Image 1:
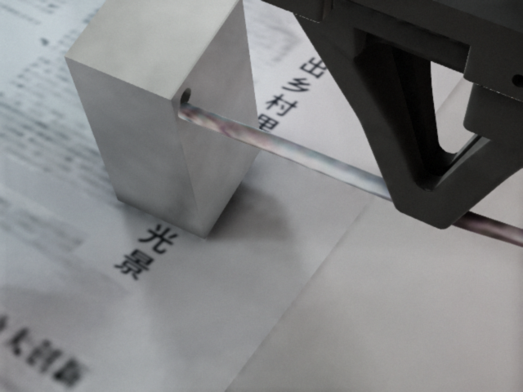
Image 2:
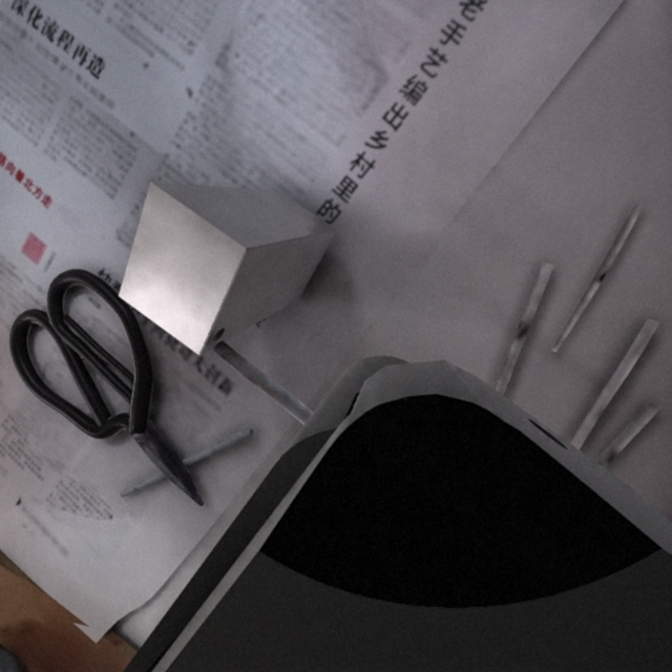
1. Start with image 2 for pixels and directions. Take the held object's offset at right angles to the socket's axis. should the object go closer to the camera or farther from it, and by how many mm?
closer to the camera, 3 mm
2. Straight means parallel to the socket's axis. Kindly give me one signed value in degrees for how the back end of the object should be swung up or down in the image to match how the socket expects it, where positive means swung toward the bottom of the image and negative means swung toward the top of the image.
-2°
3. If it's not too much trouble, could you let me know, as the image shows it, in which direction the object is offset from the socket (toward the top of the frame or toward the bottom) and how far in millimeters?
Toward the bottom of the frame, 3 mm
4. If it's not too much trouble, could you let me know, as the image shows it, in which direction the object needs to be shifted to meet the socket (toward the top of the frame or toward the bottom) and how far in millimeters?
Toward the top of the frame, 3 mm
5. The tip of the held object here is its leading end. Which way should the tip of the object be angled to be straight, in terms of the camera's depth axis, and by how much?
Toward the camera, 3°
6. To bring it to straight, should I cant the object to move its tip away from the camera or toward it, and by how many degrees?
Tip toward the camera, 3°
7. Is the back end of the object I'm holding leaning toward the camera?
Yes.
